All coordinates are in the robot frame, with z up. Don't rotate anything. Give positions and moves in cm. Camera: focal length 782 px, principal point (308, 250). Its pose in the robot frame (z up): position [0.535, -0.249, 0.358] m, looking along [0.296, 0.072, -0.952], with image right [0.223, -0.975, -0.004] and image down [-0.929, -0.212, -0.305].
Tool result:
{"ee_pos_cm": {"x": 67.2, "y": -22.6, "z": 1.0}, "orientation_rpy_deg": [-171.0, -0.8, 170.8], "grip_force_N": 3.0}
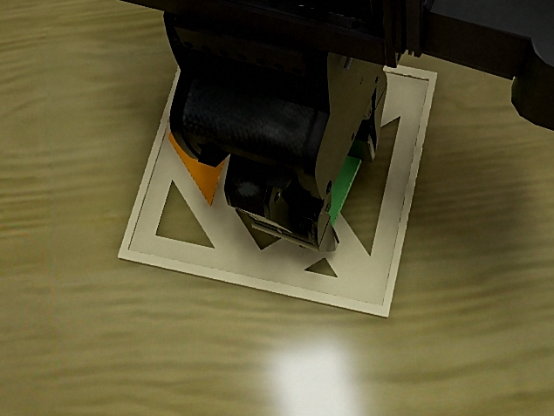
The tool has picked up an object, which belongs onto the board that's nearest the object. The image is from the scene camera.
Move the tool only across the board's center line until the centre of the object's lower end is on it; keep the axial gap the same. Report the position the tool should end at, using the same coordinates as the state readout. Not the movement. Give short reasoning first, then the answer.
Now at {"x": 67.2, "y": -22.6, "z": 1.0}
Move by {"x": 1.3, "y": 1.4, "z": 0.0}
x: 67.2 + 1.3 = 68.5
y: -22.6 + 1.4 = -21.2
z: 1.0 + 0.0 = 1.0
Answer: {"x": 68.5, "y": -21.2, "z": 1.0}

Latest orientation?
[-171.0, -0.8, 170.8]
